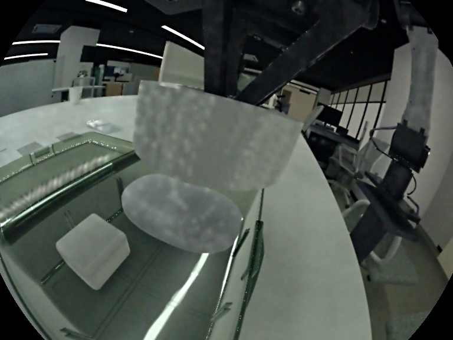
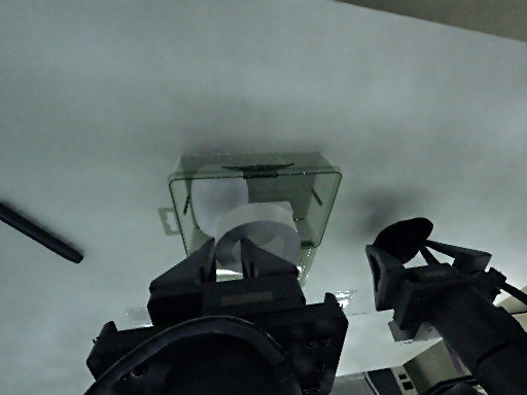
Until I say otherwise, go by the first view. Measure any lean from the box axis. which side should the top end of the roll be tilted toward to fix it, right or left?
left
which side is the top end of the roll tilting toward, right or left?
right
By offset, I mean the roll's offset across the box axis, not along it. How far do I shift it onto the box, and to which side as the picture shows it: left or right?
26 mm to the left
